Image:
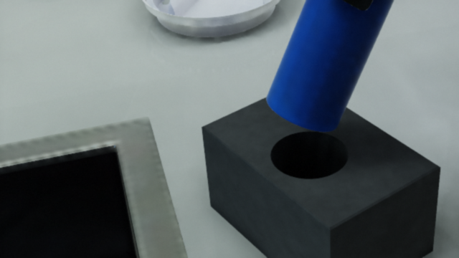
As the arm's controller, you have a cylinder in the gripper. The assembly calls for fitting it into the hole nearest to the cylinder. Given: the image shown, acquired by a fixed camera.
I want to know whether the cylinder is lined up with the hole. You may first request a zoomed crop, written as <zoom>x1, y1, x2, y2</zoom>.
<zoom>180, 0, 430, 250</zoom>
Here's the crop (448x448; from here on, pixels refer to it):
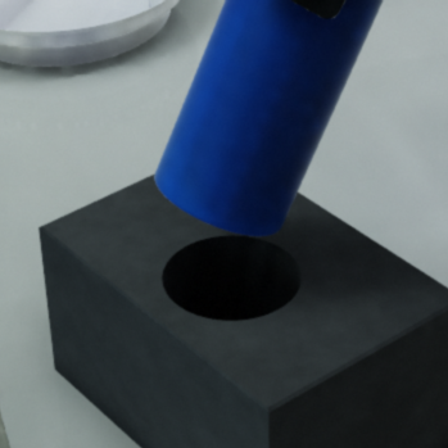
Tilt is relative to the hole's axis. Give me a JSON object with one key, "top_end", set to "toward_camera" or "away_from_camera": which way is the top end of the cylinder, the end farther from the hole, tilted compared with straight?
{"top_end": "away_from_camera"}
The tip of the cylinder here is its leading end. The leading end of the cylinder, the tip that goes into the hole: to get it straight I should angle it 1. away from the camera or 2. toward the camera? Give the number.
1
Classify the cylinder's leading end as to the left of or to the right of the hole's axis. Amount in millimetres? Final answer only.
2.6 mm left
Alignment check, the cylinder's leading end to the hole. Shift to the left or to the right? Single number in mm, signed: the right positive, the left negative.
2.6
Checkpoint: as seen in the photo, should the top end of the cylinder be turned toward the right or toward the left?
left
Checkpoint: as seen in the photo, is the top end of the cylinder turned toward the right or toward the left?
right
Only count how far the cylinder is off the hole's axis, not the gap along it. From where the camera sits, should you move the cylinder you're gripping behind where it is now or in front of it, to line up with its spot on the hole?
In front
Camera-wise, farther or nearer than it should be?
Farther
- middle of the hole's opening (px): [231, 276]
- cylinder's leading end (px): [217, 201]
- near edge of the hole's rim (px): [232, 320]
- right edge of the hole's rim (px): [301, 274]
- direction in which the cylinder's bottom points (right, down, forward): [-0.34, 0.85, 0.40]
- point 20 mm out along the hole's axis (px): [229, 202]
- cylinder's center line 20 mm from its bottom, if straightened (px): [215, 122]
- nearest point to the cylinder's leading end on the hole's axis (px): [230, 212]
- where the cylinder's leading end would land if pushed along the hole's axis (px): [219, 264]
